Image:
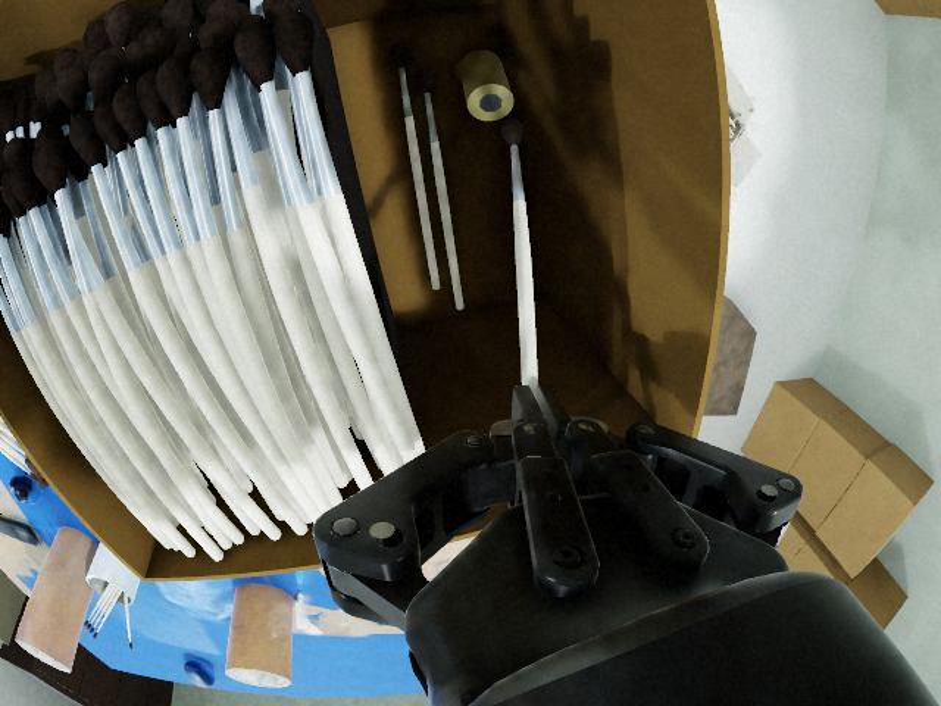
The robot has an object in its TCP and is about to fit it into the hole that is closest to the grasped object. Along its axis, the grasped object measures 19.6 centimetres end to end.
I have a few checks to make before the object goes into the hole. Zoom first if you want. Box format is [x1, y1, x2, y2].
[440, 50, 590, 200]
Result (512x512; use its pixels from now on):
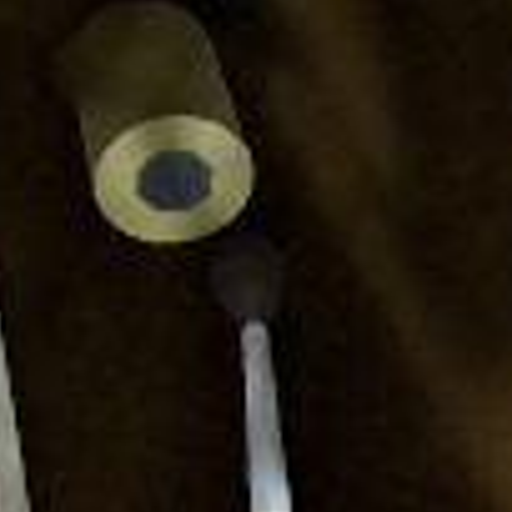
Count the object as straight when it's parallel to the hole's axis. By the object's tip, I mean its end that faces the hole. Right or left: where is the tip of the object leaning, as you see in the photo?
right
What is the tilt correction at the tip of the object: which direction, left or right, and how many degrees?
Left, 7°
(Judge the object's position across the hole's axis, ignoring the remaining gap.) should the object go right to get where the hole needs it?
no
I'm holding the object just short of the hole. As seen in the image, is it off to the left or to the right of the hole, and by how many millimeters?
To the right, 8.9 mm
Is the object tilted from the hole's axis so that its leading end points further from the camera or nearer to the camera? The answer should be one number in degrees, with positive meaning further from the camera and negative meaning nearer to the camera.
-8
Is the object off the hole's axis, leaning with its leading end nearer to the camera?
yes
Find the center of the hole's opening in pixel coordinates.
[174, 181]
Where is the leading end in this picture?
[246, 245]
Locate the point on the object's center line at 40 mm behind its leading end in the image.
[263, 426]
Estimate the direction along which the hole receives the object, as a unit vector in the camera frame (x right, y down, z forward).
[-0.10, -0.92, 0.38]
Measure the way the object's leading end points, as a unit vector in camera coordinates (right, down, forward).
[-0.01, -0.97, 0.22]
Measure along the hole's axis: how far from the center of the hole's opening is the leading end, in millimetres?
23.8 mm
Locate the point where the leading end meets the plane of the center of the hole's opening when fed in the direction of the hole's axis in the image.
[223, 172]
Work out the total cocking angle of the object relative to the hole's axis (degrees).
11°
